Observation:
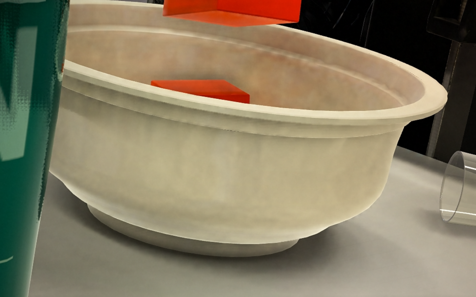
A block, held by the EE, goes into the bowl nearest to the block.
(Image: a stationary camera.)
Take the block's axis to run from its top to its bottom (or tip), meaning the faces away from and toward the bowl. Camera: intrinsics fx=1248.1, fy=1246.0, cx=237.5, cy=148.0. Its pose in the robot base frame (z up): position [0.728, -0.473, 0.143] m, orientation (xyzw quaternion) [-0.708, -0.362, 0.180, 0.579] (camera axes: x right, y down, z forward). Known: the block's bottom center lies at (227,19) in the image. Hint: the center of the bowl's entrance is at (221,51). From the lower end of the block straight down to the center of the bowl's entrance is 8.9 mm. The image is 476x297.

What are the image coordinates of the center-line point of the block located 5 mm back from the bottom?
(228,5)
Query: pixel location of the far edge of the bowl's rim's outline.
(227,17)
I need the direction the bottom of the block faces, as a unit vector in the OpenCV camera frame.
[-0.12, 0.99, 0.03]
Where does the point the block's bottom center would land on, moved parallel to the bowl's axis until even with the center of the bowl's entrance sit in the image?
(223,44)
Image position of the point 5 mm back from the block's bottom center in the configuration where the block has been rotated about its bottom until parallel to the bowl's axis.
(229,5)
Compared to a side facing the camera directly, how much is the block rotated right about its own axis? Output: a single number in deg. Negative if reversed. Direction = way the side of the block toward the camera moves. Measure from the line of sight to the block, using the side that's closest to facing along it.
19.6
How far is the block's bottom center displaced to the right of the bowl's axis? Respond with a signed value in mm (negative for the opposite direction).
0
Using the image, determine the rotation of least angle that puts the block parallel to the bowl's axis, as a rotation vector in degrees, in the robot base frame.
[8, 12, 0]
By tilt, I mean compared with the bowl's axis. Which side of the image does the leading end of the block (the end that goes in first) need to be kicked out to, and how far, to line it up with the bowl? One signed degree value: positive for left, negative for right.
2.5°
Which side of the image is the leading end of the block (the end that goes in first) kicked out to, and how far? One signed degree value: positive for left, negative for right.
-2.5°
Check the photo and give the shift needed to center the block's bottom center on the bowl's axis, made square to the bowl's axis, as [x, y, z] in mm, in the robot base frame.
[9.6, -9.5, 0.0]
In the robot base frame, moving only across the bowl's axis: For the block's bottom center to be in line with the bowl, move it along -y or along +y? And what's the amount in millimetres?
-y, 9 mm
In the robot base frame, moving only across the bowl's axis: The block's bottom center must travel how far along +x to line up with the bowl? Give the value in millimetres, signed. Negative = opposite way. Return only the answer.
10
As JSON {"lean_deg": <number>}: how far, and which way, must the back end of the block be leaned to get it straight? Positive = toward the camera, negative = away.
{"lean_deg": 14.0}
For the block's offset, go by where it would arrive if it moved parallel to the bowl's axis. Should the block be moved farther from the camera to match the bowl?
No
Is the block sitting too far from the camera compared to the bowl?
Yes
